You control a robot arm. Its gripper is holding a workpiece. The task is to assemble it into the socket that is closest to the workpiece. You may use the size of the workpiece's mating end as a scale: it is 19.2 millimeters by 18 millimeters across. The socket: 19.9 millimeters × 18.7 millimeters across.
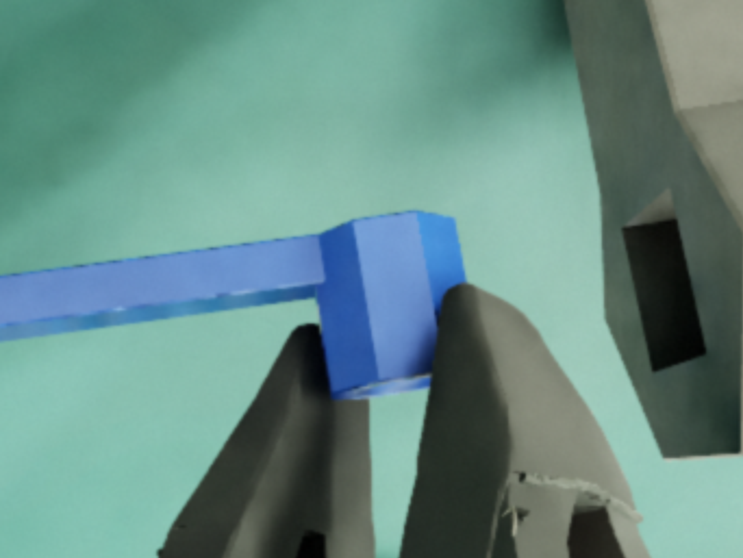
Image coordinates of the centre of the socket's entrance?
(660, 285)

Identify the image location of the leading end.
(463, 298)

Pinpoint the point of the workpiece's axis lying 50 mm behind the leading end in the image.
(57, 360)

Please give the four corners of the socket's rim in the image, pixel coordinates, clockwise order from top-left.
(621, 228), (669, 186), (707, 354), (652, 372)

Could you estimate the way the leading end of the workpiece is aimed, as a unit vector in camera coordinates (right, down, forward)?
[0.99, -0.15, 0.06]

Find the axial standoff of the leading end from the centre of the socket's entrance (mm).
24.5 mm

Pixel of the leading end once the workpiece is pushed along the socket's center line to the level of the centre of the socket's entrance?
(656, 267)

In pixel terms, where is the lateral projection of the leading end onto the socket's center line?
(467, 317)

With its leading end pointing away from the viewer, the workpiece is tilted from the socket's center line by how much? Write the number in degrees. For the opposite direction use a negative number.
1

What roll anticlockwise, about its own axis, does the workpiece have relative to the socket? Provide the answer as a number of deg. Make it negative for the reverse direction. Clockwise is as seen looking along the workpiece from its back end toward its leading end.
1

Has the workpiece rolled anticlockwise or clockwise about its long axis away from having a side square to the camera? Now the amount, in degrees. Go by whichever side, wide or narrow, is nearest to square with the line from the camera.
anticlockwise, 10°

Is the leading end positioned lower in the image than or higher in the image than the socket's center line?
higher

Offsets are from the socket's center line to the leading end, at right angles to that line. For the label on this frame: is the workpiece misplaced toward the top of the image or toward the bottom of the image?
Top
